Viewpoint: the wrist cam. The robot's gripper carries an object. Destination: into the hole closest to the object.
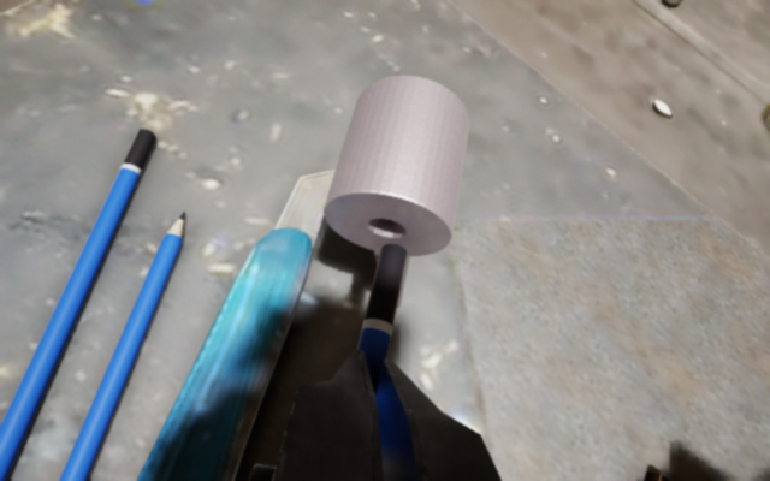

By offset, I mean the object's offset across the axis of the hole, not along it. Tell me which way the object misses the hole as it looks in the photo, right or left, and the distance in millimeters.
Right, 3.5 millimeters
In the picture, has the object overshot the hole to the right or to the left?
It has overshot to the right.
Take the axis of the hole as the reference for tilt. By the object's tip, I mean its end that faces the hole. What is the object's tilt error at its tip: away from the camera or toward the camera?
The tip is off by 8° away from the camera.
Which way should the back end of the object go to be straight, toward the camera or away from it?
Away from the camera, by 8°.
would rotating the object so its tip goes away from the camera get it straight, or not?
no
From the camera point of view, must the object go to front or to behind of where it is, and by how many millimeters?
To front, 4.9 mm
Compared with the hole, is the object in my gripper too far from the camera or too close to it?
It's too far from the camera.
